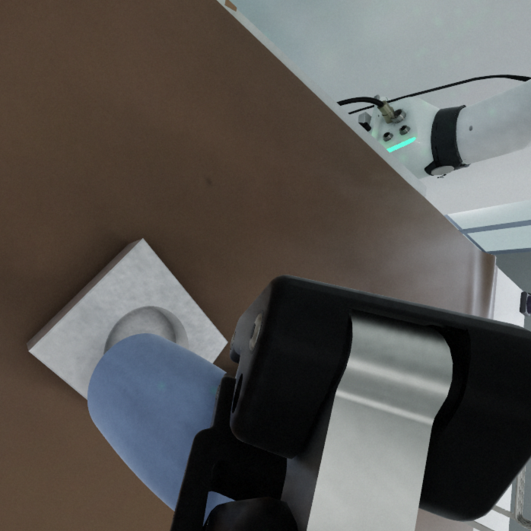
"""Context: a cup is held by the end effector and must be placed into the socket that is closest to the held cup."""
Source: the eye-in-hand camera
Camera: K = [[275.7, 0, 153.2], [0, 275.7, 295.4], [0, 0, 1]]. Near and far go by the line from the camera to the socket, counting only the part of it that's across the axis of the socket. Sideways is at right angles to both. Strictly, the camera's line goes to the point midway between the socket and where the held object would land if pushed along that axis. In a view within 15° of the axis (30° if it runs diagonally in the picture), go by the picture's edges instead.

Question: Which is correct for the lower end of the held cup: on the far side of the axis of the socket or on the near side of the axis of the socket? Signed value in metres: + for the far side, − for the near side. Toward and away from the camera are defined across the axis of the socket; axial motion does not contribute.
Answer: -0.0108
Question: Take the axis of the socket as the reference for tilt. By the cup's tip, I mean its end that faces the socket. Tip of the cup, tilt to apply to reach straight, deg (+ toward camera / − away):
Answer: -5°
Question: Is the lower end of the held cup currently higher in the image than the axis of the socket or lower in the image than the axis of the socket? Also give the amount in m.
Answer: lower, 0.0253 m
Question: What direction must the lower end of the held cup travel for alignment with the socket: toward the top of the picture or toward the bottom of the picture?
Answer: up
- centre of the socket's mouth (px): [149, 353]
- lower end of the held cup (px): [139, 386]
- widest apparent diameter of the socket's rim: 97 px
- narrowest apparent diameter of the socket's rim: 83 px
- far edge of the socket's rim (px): [182, 373]
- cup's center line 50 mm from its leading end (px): [180, 418]
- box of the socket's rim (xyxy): [103, 305, 188, 400]
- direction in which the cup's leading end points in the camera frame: [-0.51, -0.09, 0.86]
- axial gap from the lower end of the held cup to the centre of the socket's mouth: 0.0302 m
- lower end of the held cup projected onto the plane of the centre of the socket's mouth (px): [124, 374]
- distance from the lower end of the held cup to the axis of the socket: 0.0275 m
